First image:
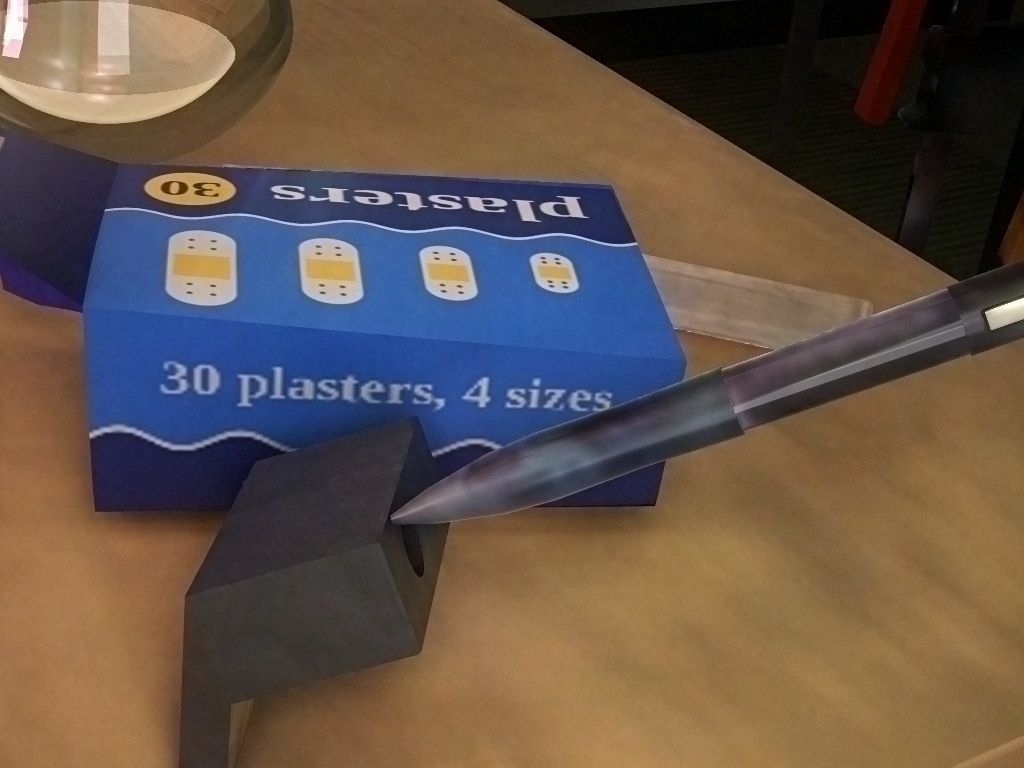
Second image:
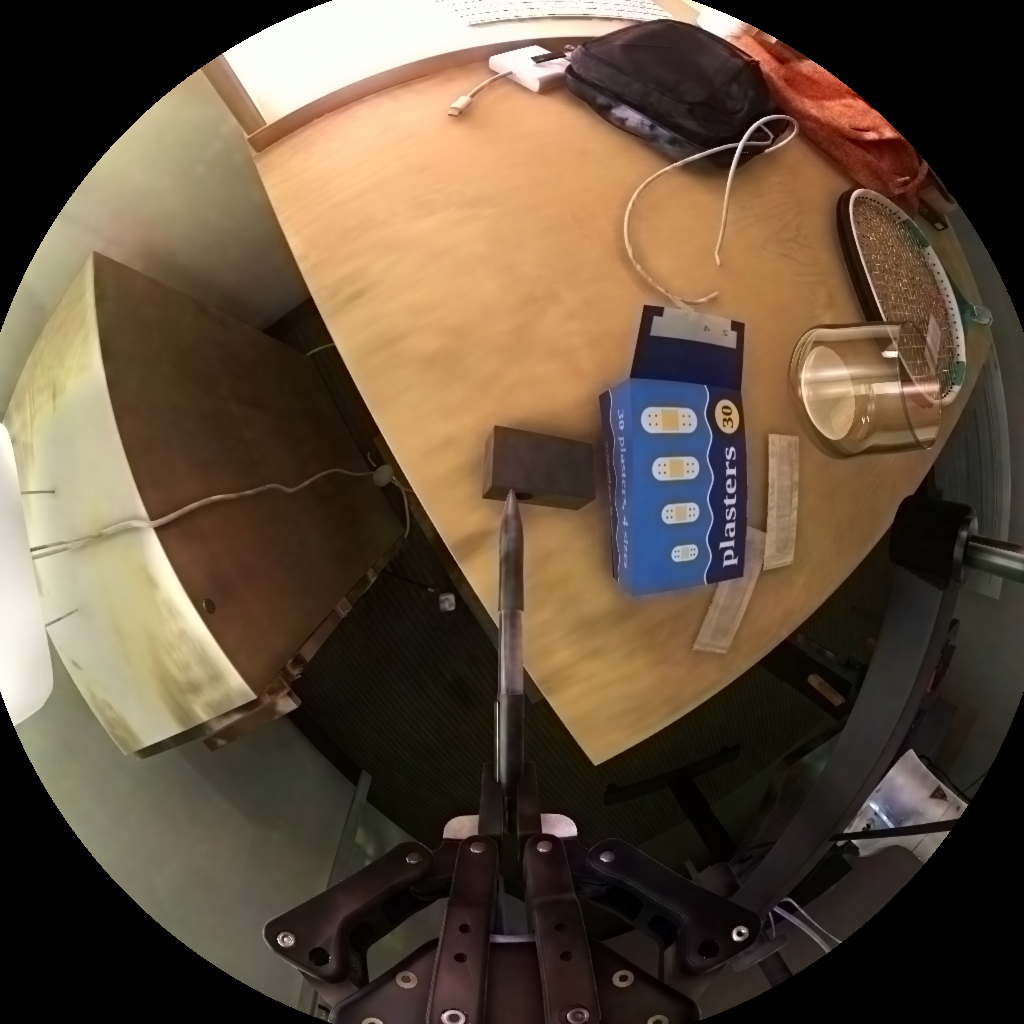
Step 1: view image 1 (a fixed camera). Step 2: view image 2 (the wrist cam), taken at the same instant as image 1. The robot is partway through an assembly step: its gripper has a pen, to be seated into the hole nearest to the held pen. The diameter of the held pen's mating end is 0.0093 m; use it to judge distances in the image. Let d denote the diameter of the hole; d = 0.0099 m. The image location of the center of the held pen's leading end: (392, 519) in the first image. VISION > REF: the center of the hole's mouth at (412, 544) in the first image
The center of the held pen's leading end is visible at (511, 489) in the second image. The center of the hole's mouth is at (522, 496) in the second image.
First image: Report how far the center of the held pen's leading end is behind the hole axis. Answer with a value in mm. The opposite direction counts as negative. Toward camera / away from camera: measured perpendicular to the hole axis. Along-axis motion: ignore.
-9.7
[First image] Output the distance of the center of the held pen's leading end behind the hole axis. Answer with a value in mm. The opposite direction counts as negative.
-9.7
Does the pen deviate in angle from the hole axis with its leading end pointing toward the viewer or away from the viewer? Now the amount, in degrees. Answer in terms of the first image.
Away, 1.5°
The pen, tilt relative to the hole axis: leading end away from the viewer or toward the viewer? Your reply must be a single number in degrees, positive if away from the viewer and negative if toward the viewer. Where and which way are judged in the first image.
+1.5
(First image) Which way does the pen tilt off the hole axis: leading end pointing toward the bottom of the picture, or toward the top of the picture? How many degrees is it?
Down, 3.5°
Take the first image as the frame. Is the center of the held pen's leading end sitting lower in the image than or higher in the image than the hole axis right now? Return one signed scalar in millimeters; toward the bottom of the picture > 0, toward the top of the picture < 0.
-4.2
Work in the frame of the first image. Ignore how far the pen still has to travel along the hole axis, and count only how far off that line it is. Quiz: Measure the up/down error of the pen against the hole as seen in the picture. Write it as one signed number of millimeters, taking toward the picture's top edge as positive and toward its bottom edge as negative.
+4.2 mm
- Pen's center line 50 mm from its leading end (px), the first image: (729, 402)
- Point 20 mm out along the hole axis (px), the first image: (542, 508)
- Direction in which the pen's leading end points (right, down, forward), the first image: [-0.93, 0.33, 0.18]
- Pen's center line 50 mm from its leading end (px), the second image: (511, 609)
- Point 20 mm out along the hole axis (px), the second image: (521, 540)
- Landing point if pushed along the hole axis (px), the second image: (511, 488)
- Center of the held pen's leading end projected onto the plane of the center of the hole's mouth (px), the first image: (389, 520)
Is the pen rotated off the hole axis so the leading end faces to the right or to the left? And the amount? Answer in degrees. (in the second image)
Left, 1.1°
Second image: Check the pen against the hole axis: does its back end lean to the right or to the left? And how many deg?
Right, 1.1°
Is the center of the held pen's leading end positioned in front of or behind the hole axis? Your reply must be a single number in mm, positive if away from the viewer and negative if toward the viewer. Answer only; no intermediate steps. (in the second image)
-9.4
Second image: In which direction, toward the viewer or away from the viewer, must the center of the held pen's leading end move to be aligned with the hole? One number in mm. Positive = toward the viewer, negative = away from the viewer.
-9.4
